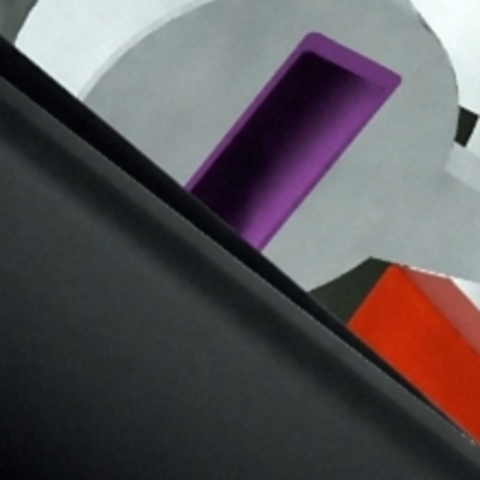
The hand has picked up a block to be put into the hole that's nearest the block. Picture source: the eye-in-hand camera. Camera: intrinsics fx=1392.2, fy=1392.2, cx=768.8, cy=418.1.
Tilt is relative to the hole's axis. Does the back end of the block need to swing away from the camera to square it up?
No
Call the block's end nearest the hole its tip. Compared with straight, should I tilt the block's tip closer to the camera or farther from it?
Farther from the camera.
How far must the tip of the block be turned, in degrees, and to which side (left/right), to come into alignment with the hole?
7 degrees, right
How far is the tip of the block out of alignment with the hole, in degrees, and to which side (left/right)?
7 degrees, left
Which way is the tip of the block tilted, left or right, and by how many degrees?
Left, 7 degrees
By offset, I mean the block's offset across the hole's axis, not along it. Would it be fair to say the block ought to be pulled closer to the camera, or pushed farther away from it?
pushed
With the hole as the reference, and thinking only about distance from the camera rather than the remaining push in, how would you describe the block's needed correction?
Further from the camera
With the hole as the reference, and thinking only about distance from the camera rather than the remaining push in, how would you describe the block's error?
Closer to the camera than the target
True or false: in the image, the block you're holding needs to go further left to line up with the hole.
False
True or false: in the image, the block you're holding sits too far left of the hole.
True
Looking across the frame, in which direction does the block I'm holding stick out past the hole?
To the left.
